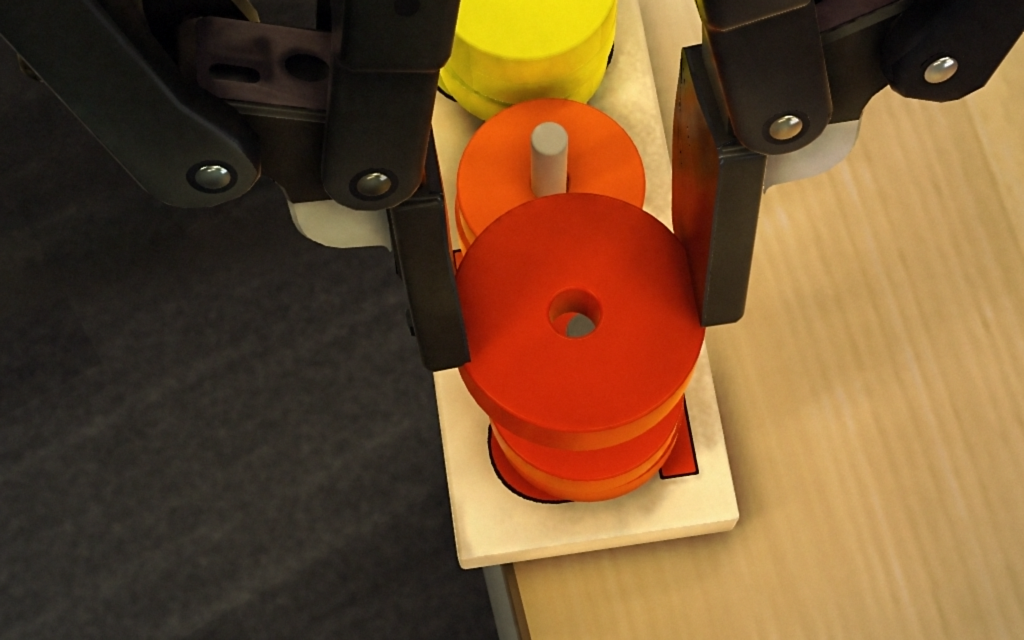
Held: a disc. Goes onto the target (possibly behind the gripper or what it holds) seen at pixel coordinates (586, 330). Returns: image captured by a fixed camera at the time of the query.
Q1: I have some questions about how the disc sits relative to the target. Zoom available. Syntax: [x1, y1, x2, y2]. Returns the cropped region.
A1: [360, 150, 770, 560]
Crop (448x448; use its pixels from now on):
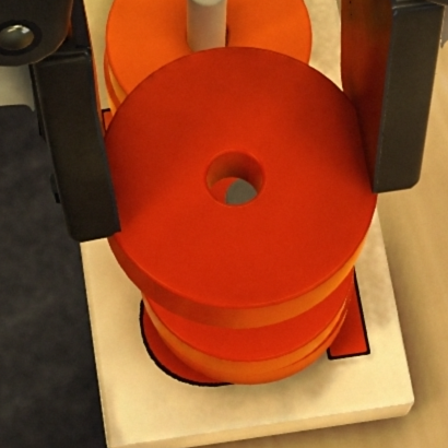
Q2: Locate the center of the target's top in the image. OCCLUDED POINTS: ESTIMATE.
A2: (247, 197)
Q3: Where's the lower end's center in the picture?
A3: (235, 199)
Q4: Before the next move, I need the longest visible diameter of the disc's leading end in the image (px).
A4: 270
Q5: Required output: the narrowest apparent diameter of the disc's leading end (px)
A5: 252
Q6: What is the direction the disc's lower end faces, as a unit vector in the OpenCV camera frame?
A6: [0.01, 0.35, 0.94]
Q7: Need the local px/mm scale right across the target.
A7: 6.6
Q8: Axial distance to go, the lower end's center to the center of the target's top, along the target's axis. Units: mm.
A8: 25 mm
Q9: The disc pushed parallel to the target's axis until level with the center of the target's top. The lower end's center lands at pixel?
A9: (231, 252)
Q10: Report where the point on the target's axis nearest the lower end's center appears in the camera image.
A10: (253, 139)
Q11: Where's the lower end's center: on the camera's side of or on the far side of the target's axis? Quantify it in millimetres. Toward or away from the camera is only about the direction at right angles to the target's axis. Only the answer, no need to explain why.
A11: 9 mm to the camera's side
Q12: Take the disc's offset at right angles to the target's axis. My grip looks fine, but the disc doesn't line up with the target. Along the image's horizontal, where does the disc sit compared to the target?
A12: To the left of it.
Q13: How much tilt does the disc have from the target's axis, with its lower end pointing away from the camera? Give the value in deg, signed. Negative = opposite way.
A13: -1
